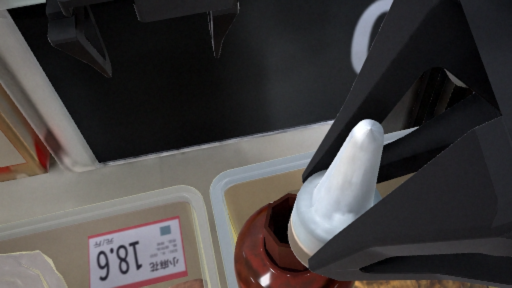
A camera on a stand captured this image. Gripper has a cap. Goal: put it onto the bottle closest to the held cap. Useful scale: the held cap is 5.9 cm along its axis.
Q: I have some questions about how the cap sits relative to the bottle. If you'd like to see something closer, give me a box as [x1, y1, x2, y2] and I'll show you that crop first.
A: [210, 48, 450, 288]
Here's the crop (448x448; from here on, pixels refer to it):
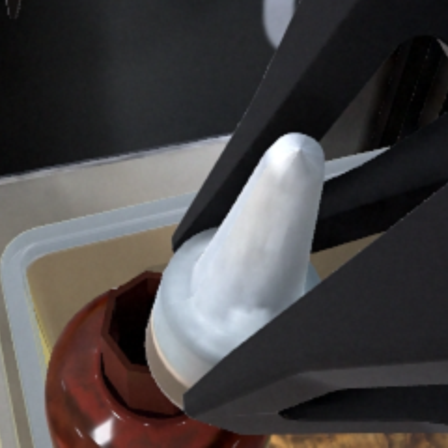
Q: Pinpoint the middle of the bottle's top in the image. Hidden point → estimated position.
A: (159, 322)
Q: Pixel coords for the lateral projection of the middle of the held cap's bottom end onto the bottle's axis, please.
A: (159, 310)
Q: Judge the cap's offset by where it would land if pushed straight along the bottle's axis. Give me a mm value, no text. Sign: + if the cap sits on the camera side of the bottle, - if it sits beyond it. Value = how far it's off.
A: 6.9
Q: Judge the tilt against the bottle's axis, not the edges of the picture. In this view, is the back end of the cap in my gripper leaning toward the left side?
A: No
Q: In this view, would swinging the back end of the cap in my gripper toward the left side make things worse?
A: No
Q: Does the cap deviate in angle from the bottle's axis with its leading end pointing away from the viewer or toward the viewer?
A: toward
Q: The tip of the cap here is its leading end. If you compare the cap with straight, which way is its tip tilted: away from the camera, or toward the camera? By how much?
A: Toward the camera, 1.7 degrees
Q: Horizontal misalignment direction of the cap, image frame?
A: right
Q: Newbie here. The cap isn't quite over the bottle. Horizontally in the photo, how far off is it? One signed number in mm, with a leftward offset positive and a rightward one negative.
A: -11.8 mm
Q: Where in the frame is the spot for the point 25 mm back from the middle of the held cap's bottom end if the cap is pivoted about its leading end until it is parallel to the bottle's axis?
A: (232, 283)
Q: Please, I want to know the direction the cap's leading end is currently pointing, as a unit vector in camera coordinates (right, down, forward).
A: [-0.05, 0.58, 0.81]
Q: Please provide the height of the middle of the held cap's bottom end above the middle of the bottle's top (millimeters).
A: 4.9
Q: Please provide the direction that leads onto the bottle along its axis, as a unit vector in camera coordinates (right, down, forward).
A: [0.06, 0.57, 0.82]
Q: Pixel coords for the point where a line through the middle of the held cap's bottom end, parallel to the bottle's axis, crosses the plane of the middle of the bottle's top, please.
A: (221, 361)
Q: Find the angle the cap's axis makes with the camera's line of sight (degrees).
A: 27.5
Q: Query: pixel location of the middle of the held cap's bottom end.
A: (222, 350)
